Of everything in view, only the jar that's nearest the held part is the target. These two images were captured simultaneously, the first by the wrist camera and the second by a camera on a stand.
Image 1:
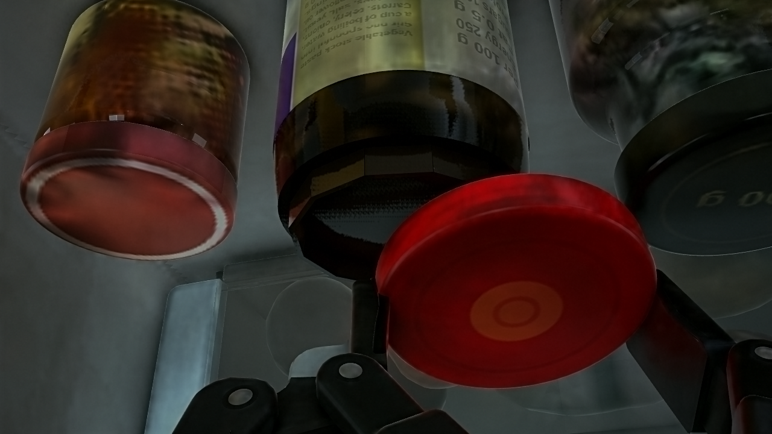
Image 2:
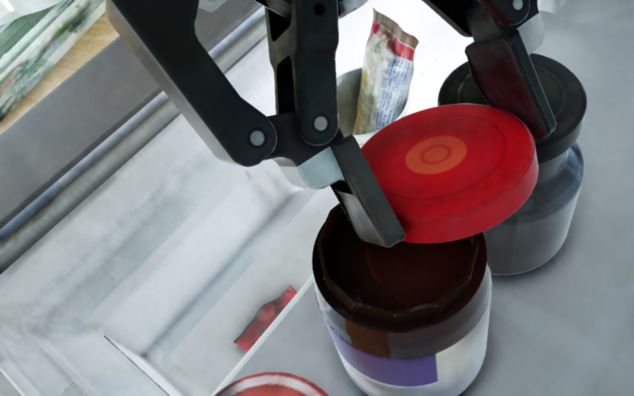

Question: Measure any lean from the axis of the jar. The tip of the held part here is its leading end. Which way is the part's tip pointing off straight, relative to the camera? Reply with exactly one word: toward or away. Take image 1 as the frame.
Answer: away
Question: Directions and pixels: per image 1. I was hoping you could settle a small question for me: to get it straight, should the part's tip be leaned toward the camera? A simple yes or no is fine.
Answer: Yes
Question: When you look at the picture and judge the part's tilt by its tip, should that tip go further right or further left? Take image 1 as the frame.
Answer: The tip should go further right.
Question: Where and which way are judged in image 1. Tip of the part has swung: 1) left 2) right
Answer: 1
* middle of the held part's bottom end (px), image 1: [508, 276]
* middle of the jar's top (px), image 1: [403, 238]
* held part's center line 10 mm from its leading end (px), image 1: [515, 309]
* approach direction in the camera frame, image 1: [-0.02, -0.85, 0.53]
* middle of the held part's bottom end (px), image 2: [442, 178]
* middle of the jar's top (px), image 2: [395, 241]
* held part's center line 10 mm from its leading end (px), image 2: [436, 156]
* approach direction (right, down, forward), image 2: [0.18, 0.60, 0.78]
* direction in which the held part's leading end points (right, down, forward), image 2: [0.33, 0.74, 0.59]
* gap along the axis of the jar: 12.4 mm
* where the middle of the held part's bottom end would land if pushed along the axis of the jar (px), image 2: [442, 199]
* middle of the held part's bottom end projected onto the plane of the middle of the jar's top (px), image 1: [502, 232]
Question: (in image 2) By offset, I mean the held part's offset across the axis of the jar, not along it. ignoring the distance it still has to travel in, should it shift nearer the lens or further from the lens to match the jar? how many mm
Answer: nearer the lens, 17.0 mm
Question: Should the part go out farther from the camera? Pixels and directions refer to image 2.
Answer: No
